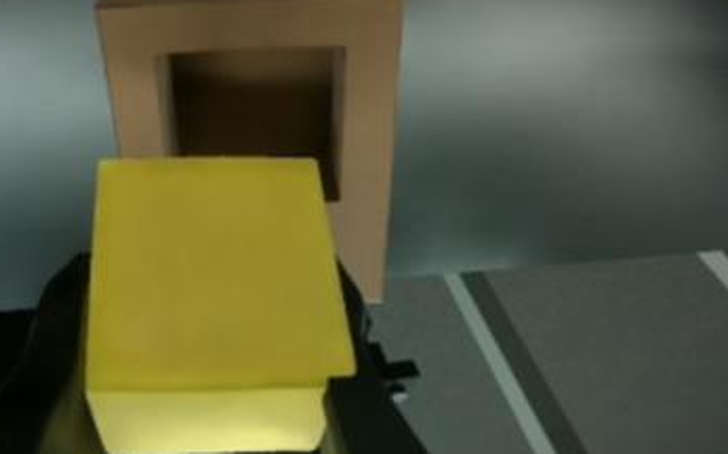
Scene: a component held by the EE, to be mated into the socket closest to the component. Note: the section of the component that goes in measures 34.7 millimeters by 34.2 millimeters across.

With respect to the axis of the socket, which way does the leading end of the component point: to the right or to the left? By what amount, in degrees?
Left, 5°

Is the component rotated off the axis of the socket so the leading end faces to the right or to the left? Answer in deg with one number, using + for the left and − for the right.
5

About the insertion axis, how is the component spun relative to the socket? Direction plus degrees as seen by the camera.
CW 6°

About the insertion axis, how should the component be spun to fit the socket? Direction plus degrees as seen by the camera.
CCW 6°

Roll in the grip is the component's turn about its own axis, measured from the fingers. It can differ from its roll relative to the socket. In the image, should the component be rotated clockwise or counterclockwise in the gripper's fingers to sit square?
counterclockwise

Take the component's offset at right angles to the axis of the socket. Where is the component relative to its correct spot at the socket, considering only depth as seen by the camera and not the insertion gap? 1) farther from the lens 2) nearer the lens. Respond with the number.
1

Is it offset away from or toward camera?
Away

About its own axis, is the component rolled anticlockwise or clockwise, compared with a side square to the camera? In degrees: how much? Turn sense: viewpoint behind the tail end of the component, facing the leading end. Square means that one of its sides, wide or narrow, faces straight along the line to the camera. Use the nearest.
Clockwise, 2°

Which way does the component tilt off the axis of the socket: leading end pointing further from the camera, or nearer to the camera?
Nearer

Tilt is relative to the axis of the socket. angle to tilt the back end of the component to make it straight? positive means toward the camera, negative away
+22°

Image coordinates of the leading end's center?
[205, 212]

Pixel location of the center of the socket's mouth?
[251, 131]

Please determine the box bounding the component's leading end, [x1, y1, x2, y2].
[96, 154, 319, 259]

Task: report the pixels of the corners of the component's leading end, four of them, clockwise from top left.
[96, 155], [319, 154], [291, 257], [115, 259]

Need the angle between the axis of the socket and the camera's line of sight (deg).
30°

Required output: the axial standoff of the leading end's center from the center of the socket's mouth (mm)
27.7 mm

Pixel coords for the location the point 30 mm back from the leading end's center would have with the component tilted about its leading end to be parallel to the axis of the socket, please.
[191, 346]

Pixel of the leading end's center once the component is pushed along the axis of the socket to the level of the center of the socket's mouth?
[214, 133]
